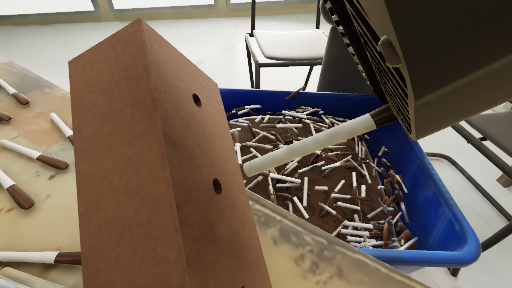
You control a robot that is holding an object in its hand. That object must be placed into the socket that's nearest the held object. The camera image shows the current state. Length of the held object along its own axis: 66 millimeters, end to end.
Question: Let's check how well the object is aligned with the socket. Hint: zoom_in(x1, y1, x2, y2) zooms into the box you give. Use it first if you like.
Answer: zoom_in(190, 80, 380, 270)
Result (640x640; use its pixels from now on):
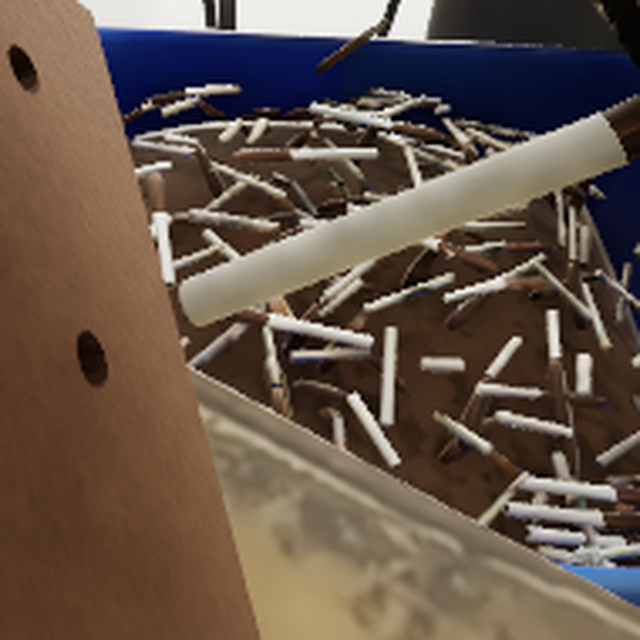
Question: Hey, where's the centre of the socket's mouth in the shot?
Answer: [92, 359]
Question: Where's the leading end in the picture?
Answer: [190, 304]
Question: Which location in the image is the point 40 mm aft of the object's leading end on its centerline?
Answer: [612, 136]
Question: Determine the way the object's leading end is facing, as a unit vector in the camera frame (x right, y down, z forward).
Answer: [-0.88, 0.37, 0.28]
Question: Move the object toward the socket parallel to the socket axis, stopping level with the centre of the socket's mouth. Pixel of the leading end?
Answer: [80, 344]
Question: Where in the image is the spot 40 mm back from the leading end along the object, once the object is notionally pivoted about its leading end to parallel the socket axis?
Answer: [615, 149]
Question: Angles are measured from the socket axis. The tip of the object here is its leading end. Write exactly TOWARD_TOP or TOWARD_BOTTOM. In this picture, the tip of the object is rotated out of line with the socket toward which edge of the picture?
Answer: TOWARD_BOTTOM
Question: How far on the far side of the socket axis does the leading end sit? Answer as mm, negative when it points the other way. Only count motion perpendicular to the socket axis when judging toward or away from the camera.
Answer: -1.5
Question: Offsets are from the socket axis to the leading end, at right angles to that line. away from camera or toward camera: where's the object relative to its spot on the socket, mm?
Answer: toward camera, 1.5 mm
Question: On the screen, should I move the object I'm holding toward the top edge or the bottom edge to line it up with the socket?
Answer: bottom
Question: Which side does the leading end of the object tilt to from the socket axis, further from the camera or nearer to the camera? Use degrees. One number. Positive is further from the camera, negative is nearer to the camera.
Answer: 2
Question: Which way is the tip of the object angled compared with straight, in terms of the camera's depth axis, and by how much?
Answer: Away from the camera, 2°
